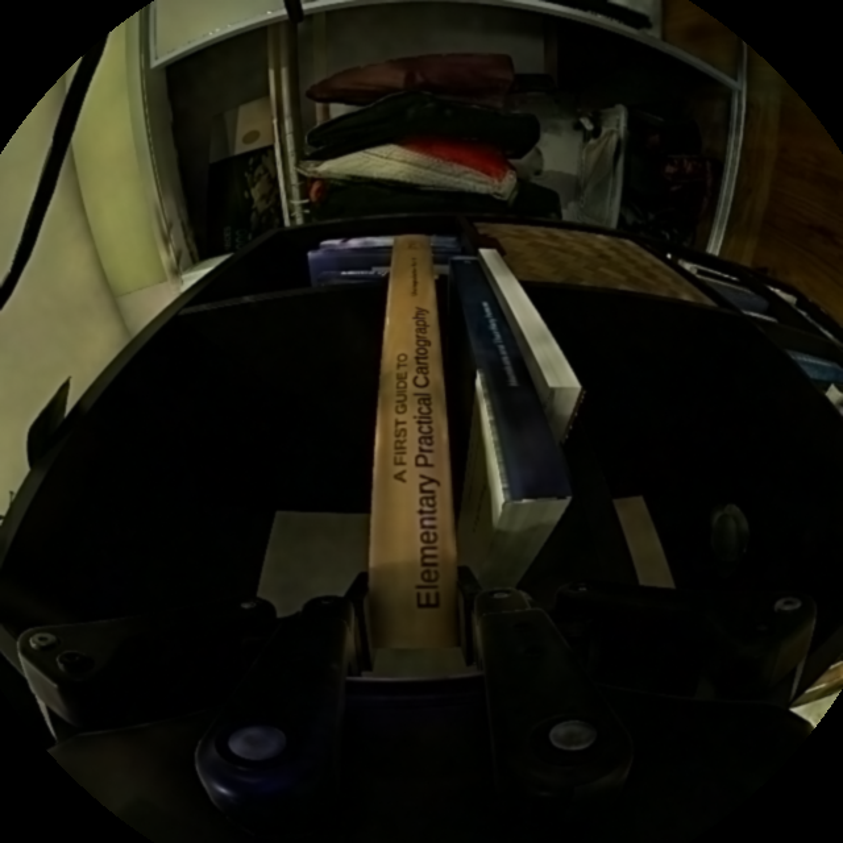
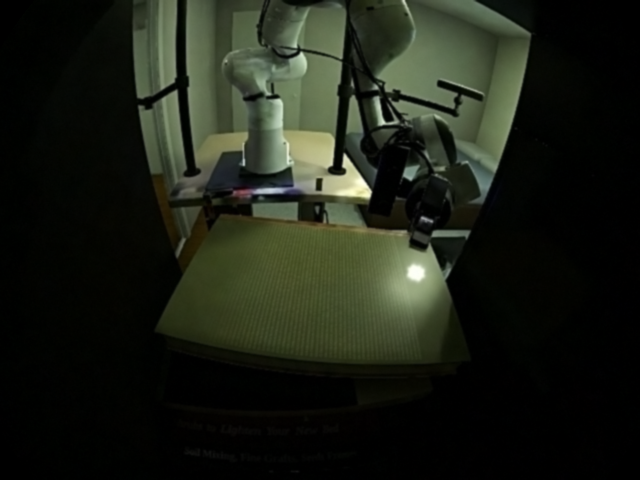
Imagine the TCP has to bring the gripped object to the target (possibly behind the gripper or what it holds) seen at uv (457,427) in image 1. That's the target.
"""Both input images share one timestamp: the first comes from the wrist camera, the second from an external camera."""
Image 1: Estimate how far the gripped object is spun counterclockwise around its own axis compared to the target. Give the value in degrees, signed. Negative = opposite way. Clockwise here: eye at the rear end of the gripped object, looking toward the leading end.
-9

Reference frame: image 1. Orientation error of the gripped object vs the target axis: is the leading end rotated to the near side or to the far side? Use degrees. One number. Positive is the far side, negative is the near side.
1

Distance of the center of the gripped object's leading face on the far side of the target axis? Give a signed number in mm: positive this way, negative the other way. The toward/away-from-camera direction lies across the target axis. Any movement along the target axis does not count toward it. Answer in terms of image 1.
-30.0

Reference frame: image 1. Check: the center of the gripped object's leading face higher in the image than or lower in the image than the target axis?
Lower

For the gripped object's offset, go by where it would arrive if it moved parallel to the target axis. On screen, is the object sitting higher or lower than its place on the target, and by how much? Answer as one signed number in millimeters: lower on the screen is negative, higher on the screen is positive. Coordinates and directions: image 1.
-7.9 mm

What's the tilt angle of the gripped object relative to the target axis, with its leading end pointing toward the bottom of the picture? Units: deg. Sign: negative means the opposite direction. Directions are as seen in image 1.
0
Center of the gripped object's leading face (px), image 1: (437, 440)
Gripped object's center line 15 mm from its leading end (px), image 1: (413, 440)
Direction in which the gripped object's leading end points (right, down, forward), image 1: [1.00, -0.02, 0.00]
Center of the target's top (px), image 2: (290, 319)
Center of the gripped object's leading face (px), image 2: (317, 294)
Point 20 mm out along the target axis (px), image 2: (290, 306)
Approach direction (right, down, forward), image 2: [-0.07, 0.78, 0.62]
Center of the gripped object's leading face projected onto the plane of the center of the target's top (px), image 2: (316, 304)
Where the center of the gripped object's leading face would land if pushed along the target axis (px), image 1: (462, 439)
